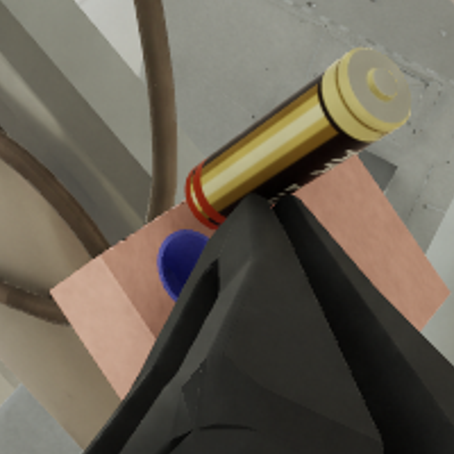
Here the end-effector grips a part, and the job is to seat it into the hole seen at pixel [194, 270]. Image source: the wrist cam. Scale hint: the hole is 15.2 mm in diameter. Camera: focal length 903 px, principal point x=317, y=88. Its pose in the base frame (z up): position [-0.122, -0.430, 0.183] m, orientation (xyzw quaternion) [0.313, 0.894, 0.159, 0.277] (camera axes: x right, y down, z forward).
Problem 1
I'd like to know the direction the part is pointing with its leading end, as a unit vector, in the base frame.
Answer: [1.00, 0.01, -0.09]
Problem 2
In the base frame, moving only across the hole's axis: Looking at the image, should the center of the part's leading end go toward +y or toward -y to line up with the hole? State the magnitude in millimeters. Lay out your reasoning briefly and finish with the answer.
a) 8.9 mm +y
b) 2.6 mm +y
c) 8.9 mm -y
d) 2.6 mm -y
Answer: Move toward the bottom of the picture ≈ 9.6 mm, along [0.00, 0.98, 0.22]
Move away from the viewer ≈ -2.3 mm, along [0.00, 0.22, -0.98]
y: 9.6 × 0.98 + -2.3 × 0.22 = 8.9 mm
Answer: a
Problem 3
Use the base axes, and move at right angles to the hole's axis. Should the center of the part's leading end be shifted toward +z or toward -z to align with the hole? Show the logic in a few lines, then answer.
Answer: Move toward the bottom of the picture ≈ 9.6 mm, along [0.00, 0.98, 0.22]
Move away from the viewer ≈ -2.3 mm, along [0.00, 0.22, -0.98]
z: 9.6 × 0.22 + -2.3 × -0.98 = 4.4 mm
Answer: +z
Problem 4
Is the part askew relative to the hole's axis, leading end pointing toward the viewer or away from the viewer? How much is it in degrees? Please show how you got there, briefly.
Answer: If it were straight, the part would be seen about 44° from end-on
It's seen about 39° from end-on
Its tail end leans 44 - 39 = 5° toward the viewer, so its leading end points away from the viewer
Answer: away, 5 degrees
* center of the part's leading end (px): x=214, y=198
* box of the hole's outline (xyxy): [161, 234, 226, 307]
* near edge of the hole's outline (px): x=169, y=288
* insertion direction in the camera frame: [-0.65, 0.47, 0.59]
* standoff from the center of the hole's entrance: 13.2 mm
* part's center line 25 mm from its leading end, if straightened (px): x=297, y=140
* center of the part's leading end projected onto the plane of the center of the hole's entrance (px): x=176, y=224
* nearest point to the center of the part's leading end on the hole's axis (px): x=234, y=245
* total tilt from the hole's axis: 5 degrees
